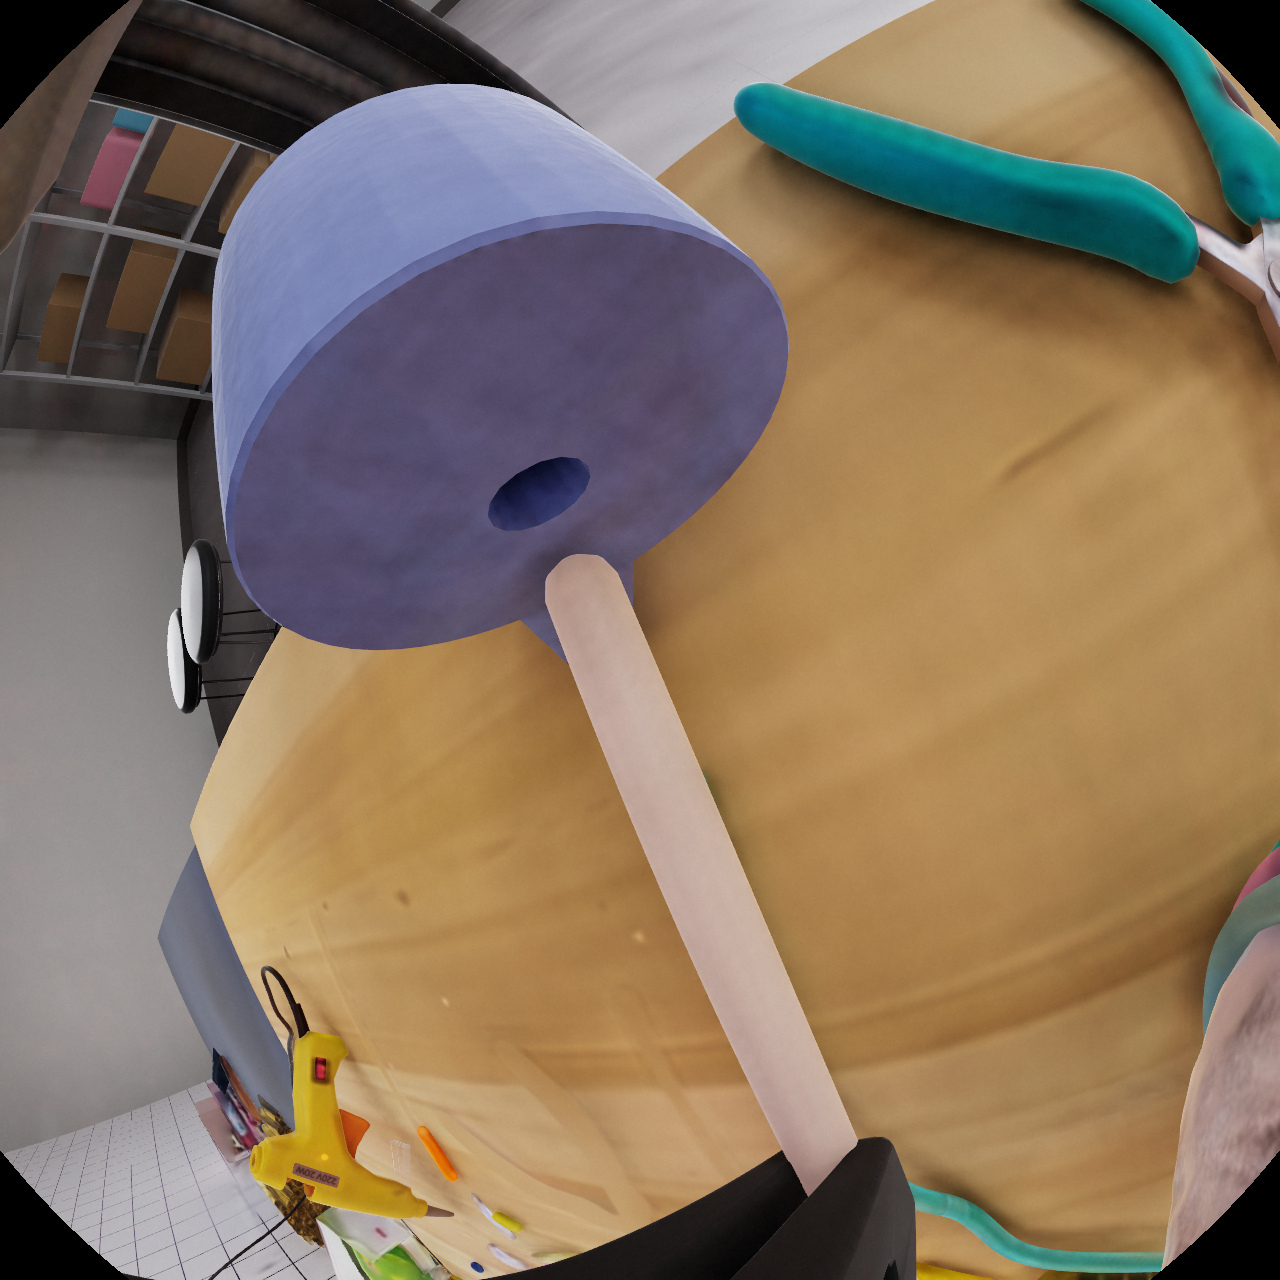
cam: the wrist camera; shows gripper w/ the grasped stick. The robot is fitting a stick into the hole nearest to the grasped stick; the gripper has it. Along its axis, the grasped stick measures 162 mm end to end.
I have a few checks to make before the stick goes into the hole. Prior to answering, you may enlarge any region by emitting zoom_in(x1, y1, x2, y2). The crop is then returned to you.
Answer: zoom_in(290, 370, 730, 810)
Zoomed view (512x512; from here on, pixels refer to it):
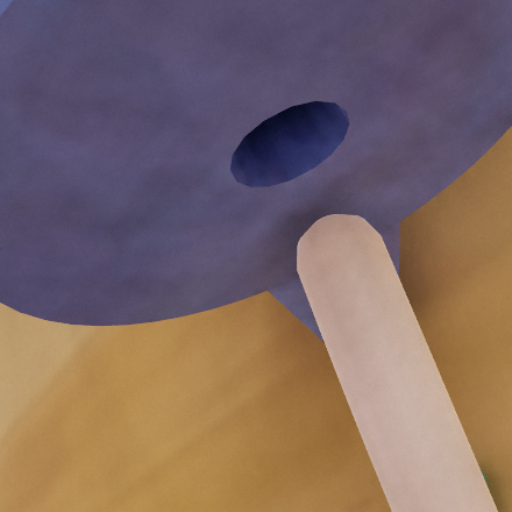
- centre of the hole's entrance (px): (290, 146)
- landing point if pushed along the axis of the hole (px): (312, 196)
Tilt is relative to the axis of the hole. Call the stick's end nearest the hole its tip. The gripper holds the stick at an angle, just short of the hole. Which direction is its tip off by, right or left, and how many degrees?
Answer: Right, 6 degrees
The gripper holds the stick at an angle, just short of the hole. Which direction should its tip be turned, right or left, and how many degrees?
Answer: Left, 6 degrees
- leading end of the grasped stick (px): (326, 222)
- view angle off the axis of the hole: 59°
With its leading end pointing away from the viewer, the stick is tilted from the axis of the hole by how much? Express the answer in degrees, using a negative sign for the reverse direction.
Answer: -1
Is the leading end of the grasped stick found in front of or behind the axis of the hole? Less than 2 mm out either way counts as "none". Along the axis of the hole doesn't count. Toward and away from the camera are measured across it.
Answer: behind
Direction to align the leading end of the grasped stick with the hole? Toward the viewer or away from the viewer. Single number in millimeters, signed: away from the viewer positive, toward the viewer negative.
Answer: -9.2
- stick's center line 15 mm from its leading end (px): (393, 383)
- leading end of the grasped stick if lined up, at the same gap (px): (306, 175)
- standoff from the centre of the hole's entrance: 2.9 mm
